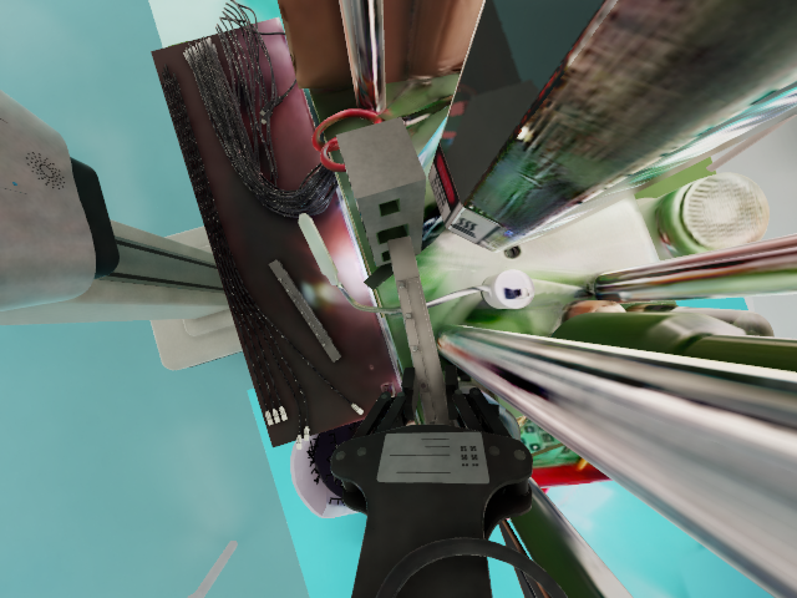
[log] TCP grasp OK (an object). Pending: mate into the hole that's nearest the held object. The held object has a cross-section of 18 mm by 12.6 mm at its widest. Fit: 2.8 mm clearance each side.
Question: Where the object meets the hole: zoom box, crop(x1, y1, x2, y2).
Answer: crop(320, 170, 470, 320)
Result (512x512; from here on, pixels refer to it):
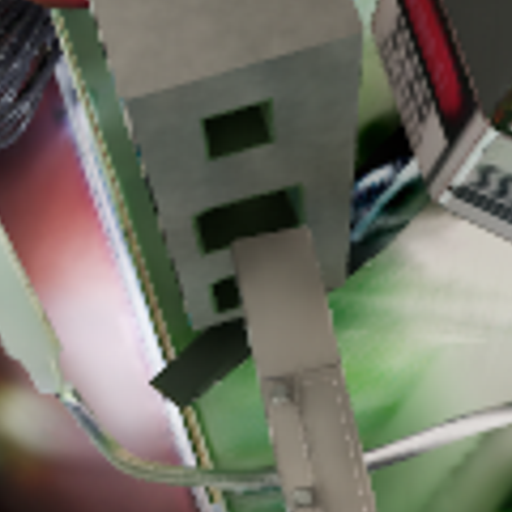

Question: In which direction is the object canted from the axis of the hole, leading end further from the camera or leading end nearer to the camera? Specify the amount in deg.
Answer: nearer, 4°

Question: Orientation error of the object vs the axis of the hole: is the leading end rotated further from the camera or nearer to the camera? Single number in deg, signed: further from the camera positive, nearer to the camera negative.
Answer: -4

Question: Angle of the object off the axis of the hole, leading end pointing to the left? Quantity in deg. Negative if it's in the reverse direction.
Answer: -6

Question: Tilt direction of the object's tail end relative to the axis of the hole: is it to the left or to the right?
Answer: left

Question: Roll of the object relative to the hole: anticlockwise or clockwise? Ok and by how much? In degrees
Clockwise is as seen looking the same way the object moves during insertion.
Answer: clockwise, 1°

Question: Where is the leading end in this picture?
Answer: [269, 242]

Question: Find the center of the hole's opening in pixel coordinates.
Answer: [250, 219]

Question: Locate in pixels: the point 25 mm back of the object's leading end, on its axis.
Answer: [293, 345]

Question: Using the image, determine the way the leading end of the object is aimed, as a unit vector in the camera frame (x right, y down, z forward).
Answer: [-0.20, -0.96, 0.21]

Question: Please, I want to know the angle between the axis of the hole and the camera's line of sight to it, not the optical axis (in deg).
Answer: 60°

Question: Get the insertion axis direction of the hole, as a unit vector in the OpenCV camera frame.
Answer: [-0.30, -0.91, 0.29]

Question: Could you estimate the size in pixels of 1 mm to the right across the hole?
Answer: 4.4

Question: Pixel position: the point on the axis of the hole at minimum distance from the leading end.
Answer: [259, 246]

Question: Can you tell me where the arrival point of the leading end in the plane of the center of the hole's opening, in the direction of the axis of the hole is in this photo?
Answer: [260, 216]
